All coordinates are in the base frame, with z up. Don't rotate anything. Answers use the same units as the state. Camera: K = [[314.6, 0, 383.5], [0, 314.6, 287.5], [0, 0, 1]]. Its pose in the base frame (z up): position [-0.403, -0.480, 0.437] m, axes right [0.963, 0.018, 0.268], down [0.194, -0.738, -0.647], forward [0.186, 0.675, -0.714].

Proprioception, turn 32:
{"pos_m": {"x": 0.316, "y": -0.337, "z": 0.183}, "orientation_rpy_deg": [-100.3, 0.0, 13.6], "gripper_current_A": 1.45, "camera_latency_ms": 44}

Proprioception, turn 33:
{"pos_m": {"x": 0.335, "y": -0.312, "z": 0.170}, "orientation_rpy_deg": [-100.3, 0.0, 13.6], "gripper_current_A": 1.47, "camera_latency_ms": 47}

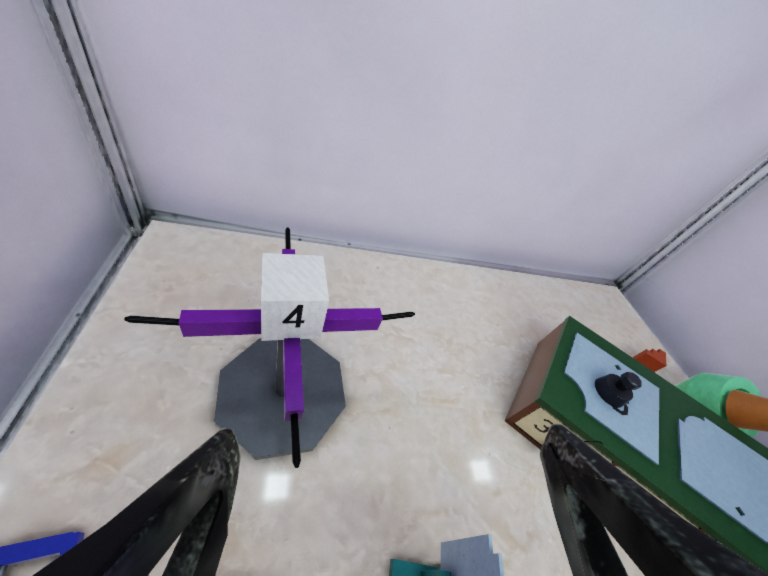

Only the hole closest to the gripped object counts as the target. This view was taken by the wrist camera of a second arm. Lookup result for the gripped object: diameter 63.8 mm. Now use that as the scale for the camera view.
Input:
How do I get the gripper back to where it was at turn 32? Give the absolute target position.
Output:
{"x": 0.316, "y": -0.337, "z": 0.183}
